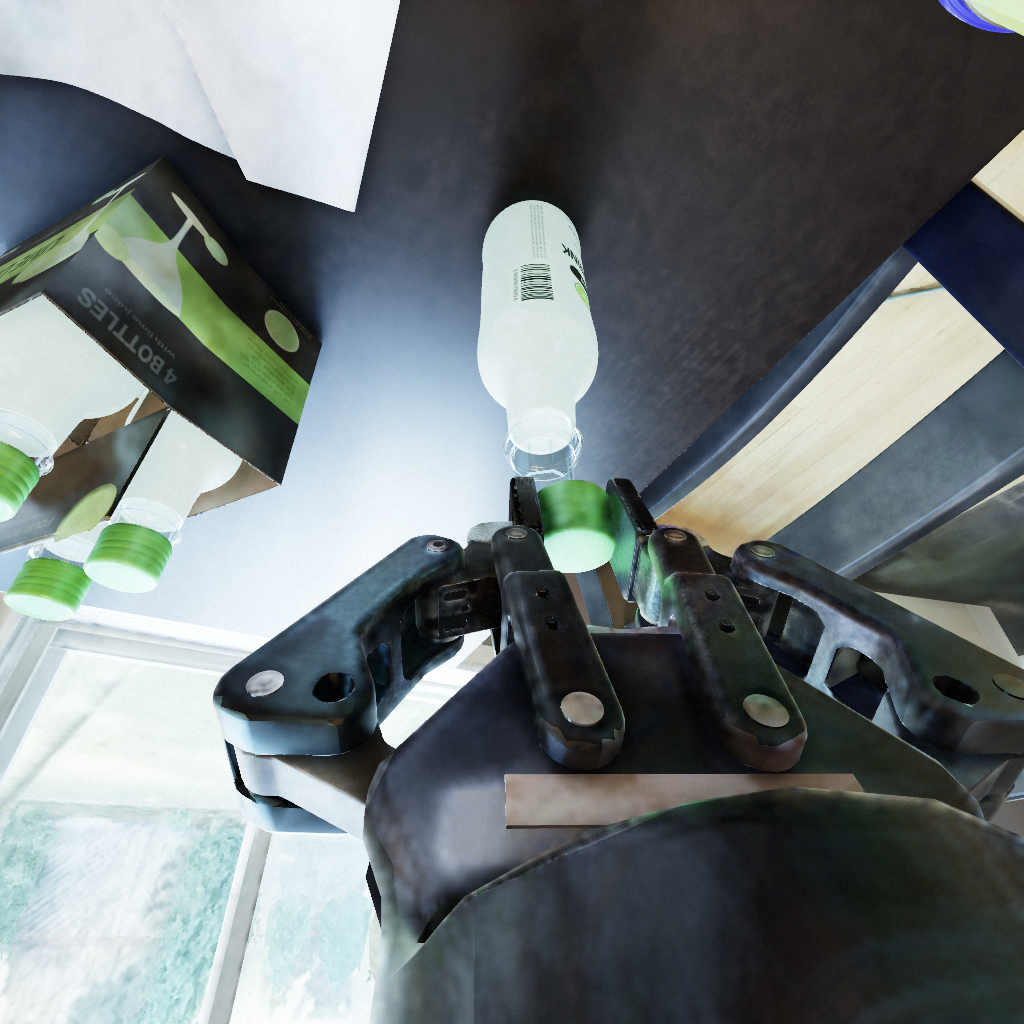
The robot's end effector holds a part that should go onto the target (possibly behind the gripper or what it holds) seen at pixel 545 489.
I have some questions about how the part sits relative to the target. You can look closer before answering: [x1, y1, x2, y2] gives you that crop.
[450, 400, 650, 600]
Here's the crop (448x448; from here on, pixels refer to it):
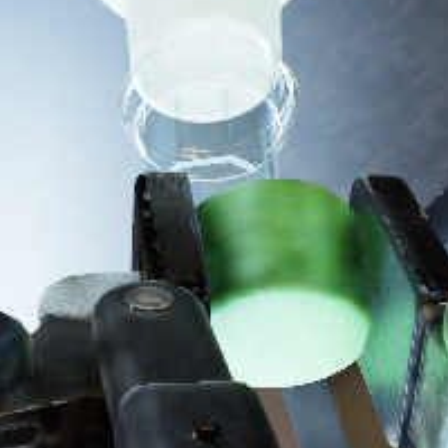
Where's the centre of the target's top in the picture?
(214, 200)
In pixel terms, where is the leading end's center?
(267, 235)
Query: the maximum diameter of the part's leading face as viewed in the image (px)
184 px
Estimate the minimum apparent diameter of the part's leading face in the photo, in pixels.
113 px
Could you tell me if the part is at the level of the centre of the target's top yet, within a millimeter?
No
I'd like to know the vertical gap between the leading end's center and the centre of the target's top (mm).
10.2 mm
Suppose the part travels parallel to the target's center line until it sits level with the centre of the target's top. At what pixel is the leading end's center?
(262, 180)
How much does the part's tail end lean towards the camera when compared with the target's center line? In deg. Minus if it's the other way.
0
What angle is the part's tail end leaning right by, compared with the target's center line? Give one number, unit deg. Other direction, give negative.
0
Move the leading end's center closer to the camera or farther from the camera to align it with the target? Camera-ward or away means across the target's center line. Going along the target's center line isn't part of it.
Farther
